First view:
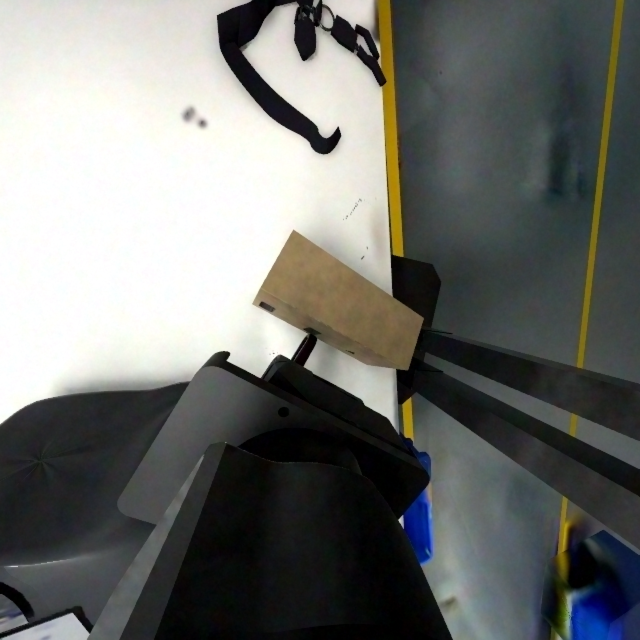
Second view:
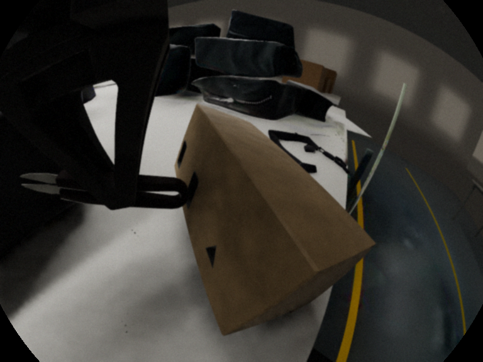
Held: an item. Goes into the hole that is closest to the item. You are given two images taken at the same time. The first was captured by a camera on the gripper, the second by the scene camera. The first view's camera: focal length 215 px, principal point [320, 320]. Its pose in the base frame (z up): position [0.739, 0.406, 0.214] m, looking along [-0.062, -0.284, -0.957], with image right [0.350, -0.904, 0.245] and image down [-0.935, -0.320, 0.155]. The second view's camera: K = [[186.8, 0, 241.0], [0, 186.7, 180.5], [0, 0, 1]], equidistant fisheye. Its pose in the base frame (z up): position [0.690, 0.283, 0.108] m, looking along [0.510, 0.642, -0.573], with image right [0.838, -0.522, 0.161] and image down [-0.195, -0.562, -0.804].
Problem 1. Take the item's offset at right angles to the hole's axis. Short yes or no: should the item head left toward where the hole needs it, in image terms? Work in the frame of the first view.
Yes
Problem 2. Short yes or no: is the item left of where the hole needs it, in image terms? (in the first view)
No
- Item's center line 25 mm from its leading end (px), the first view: [297, 361]
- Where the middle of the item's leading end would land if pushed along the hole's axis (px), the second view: [191, 194]
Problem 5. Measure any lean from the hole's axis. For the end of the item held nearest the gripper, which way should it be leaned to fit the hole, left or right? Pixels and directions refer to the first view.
right
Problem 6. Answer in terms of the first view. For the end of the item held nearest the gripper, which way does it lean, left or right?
left
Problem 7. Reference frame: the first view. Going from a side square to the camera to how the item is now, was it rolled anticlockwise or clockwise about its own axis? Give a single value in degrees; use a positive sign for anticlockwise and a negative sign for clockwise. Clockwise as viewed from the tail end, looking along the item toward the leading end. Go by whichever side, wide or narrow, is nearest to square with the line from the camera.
-15.6
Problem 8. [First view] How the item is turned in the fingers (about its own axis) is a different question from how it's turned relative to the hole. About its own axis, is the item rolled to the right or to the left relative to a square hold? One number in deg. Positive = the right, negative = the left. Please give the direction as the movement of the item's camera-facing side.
1.5
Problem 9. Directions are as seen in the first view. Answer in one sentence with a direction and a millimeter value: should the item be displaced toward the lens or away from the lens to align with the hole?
It should be displaced 2 mm toward the lens.
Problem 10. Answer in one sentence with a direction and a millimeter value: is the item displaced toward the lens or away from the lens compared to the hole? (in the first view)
It is displaced 2 mm away from the lens.
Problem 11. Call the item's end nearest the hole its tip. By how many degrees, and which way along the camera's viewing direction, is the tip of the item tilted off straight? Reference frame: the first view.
6.7° toward the camera
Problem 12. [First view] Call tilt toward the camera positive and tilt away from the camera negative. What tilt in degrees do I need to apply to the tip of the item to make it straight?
-6.7°
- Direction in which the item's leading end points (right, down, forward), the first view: [0.50, -0.85, 0.16]
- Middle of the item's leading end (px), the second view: [188, 194]
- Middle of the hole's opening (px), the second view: [191, 190]
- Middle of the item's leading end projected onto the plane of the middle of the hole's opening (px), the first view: [314, 332]
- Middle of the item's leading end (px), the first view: [313, 334]
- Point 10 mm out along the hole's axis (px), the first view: [306, 342]
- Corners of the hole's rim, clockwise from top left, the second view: [194, 170], [198, 182], [188, 209], [185, 196]
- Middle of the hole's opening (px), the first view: [311, 331]
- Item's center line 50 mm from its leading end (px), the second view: [97, 188]
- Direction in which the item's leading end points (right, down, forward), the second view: [0.90, 0.07, 0.43]
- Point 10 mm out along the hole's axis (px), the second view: [173, 187]
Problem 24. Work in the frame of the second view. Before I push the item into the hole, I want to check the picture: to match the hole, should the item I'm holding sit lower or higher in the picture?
higher
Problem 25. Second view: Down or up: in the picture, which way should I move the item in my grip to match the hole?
up
